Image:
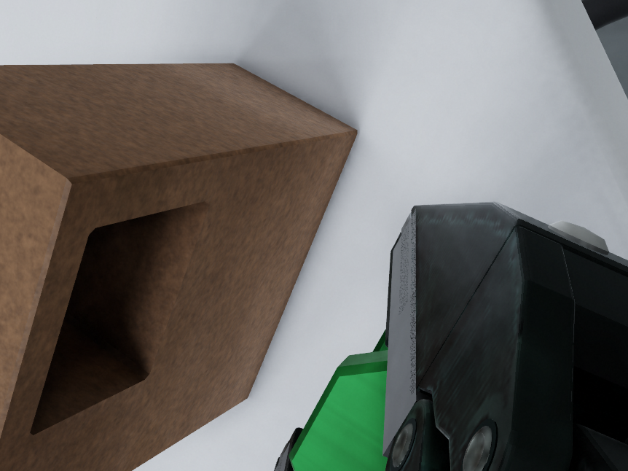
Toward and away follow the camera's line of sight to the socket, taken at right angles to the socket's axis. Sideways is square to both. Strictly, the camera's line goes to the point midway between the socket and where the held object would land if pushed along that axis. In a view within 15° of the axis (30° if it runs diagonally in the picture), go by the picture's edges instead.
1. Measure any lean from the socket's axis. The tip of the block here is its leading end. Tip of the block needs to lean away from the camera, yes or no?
Yes
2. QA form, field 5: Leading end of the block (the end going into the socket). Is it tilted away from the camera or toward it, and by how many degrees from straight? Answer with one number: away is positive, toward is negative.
-7°
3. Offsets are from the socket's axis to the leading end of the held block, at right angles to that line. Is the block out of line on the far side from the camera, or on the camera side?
On the camera side, 5.9 mm.
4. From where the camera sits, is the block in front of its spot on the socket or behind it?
in front
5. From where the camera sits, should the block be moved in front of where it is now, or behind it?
behind
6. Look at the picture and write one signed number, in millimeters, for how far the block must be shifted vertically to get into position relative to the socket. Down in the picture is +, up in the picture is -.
+10.8 mm
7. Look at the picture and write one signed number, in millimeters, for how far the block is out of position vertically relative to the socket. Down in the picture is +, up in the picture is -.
-10.8 mm
